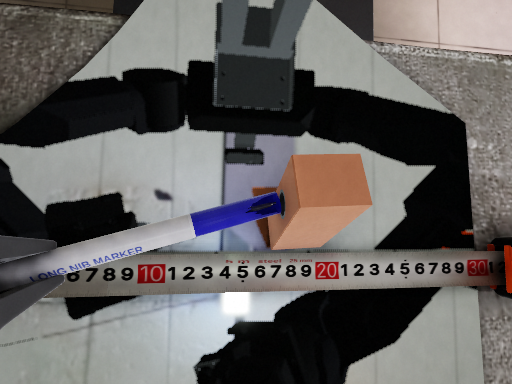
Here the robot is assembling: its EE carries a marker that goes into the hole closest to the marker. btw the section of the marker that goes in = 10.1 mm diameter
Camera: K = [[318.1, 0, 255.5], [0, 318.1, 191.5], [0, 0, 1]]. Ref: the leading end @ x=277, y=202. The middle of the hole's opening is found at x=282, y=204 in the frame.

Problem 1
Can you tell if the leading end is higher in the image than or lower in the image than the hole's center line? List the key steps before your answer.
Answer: Leading end at x=277, y=202, hole at x=282, y=204
Gap along the axis ≈ 2.6 mm
Pushed straight in, it lands at x=282, y=202
Its miss has a component of 1.8 px up in the image
Scale that way ≈ 2.22 px/mm
Offset = 1.8 / 2.22 = 0.8 mm
Final answer: Higher
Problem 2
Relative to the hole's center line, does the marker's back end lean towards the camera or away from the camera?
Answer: Towards
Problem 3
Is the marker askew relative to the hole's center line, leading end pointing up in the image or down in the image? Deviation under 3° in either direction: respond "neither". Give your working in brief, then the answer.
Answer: Leading end at x=277, y=202
50 mm back along its center line: x=164, y=232
If it were straight, that would be at x=162, y=206
The difference has a component of 25.9 px down in the image
At about 2.39 px/mm, that's 25.9 / 2.39 = 10.8 mm
Its back end leans asin(10.8 / 50) = 12° that way, so its leading end points up in the image
Final answer: Up
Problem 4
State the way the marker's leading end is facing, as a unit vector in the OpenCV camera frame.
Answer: [0.94, -0.24, 0.24]
